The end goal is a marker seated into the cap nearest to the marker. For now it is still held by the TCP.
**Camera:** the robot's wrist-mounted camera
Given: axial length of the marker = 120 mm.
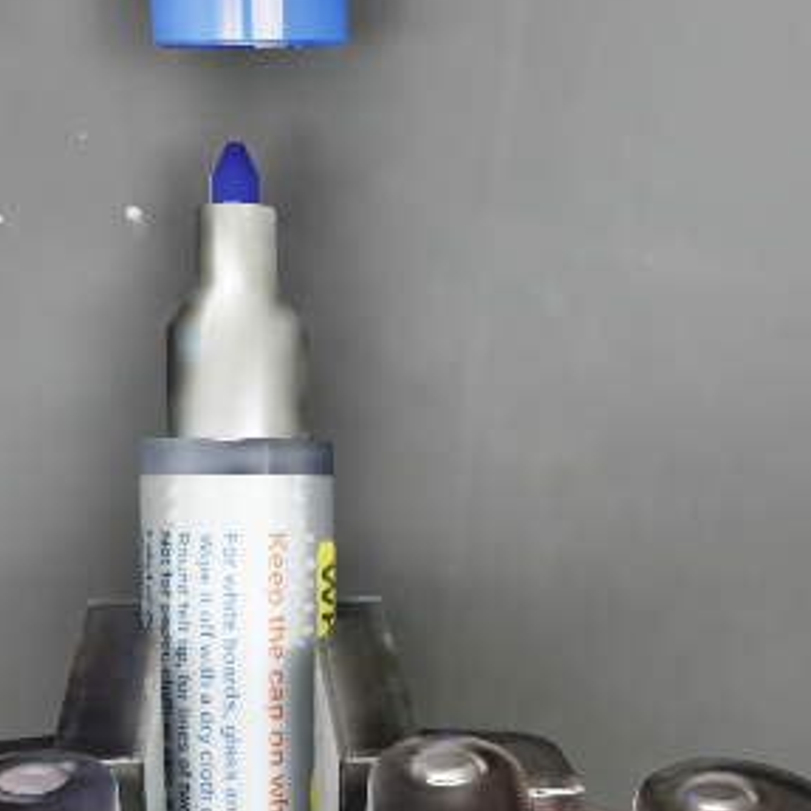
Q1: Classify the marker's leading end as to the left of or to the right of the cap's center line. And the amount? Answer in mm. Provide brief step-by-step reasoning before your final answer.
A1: Leading end at (235, 140), cap at (250, 45)
Gap along the axis ≈ 8.2 mm
Pushed straight in, it lands at (231, 45)
Its miss has a component of 19.5 px to the left
Scale that way ≈ 11.09 px/mm
Offset = 19.5 / 11.09 = 1.8 mm
Answer: 1.8 mm left
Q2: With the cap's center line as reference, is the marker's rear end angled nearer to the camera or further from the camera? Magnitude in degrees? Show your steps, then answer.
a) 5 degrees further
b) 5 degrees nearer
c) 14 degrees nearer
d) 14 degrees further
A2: If it were straight, the marker would be seen about 92° from end-on
It's seen about 78° from end-on
Its rear end leans 92 - 78 = 14° nearer to the camera, so its leading end points further from the camera
Answer: c
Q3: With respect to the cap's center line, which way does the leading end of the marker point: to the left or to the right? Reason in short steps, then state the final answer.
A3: Leading end at (235, 140)
50 mm back along its center line: (239, 682)
If it were straight, that would be at (256, 653)
The difference has a component of 17.2 px to the left
At about 10.31 px/mm, that's 17.2 / 10.31 = 1.7 mm
Its rear end leans asin(1.7 / 50) = 2° that way, so its leading end points to the right
Answer: right
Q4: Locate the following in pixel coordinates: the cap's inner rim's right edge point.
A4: (323, 45)
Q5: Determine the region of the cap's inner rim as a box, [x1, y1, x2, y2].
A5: [178, 44, 322, 46]
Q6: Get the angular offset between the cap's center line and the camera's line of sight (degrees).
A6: 89
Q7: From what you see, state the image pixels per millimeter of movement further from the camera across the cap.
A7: 0.2
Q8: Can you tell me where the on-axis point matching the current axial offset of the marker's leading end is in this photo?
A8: (254, 139)
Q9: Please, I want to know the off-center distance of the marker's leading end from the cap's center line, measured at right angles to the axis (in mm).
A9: 2.8
